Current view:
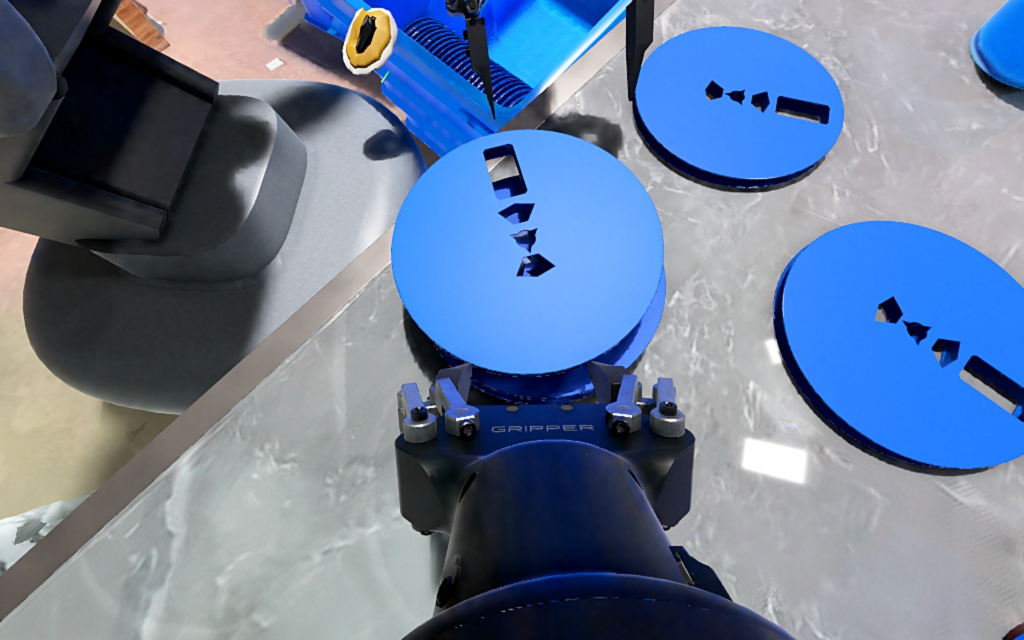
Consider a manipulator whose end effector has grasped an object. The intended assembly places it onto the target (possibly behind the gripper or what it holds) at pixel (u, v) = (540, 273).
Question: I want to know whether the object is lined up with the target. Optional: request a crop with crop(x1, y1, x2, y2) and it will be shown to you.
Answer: crop(230, 30, 760, 560)
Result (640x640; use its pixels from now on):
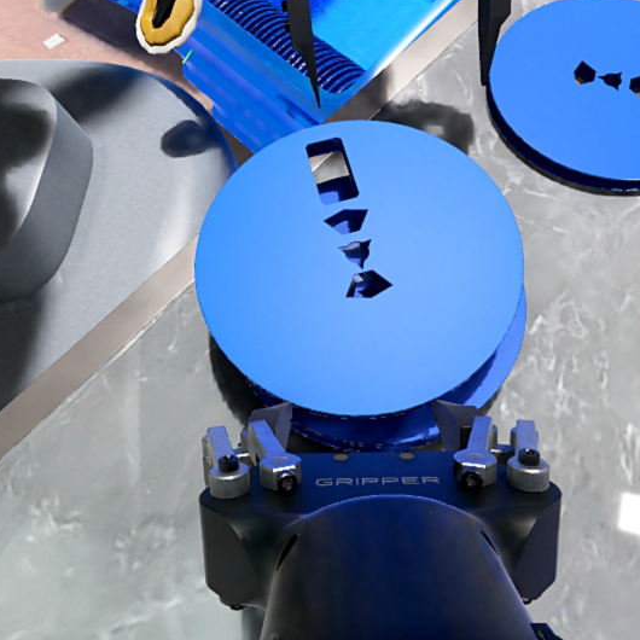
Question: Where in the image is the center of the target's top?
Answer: (375, 294)
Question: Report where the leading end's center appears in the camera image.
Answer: (357, 262)
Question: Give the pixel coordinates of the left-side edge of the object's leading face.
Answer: (202, 258)
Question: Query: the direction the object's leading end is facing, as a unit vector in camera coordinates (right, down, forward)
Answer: [0.04, 0.29, 0.95]
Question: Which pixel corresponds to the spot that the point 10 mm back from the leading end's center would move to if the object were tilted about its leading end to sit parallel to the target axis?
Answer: (357, 253)
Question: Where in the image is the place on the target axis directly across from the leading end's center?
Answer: (376, 278)
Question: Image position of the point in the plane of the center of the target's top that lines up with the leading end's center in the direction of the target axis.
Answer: (357, 278)
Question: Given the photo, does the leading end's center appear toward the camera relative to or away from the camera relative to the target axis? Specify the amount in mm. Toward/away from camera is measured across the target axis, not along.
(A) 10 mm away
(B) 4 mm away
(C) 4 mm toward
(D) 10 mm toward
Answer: A
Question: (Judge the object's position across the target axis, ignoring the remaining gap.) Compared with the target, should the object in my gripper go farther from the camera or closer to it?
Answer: It should go closer to the camera.
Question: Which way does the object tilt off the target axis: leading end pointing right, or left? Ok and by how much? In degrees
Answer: 0 deg
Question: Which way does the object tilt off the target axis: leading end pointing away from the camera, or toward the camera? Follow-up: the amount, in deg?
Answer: away, 1 deg
